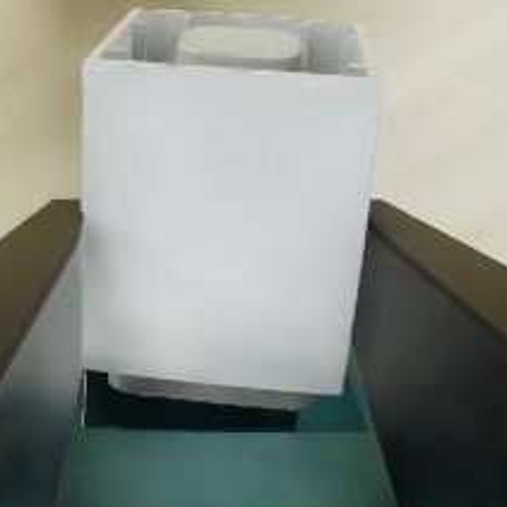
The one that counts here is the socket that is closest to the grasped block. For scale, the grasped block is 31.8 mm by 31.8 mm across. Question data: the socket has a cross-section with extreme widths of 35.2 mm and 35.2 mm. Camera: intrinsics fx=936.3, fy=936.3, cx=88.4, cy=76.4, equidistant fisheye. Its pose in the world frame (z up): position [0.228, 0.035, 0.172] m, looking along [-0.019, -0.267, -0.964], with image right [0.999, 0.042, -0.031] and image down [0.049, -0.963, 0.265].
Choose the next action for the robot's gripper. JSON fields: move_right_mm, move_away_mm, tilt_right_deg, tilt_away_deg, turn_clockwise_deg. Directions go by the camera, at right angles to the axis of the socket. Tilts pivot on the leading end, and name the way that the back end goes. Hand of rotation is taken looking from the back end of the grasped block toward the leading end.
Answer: {"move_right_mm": -0.3, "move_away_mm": 0.2, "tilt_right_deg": 2, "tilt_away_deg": 0, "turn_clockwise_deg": -11}
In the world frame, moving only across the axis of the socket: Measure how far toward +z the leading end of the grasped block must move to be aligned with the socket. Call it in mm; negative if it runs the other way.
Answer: -0.2
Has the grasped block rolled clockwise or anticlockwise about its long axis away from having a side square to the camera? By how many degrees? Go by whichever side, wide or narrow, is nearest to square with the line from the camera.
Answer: clockwise, 3 degrees
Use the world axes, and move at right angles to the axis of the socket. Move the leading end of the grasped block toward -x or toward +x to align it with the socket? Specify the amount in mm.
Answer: -x, 0.3 mm
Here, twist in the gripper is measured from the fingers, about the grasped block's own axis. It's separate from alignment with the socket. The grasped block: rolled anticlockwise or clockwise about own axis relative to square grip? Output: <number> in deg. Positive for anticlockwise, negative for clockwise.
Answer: -10
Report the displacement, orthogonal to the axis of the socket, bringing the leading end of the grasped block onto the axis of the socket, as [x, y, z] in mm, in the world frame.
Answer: [-0.3, 0.0, -0.2]
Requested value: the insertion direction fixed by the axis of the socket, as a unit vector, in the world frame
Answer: [0.00, -1.00, 0.00]
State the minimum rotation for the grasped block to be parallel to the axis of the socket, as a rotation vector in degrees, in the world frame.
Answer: [0, 0, -2]
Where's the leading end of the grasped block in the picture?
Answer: [218, 350]
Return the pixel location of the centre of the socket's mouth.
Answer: [215, 355]
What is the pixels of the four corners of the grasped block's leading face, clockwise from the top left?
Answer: [138, 296], [315, 312], [314, 414], [103, 392]
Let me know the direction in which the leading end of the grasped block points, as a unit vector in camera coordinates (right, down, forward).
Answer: [-0.02, 0.97, 0.26]
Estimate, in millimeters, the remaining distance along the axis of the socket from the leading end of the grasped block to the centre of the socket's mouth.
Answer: 1.0 mm
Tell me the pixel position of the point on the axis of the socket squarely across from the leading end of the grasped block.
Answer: [216, 349]
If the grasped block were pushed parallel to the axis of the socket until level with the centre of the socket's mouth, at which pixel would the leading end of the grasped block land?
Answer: [217, 356]
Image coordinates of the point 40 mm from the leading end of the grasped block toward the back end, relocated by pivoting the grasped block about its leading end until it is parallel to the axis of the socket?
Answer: [248, 64]
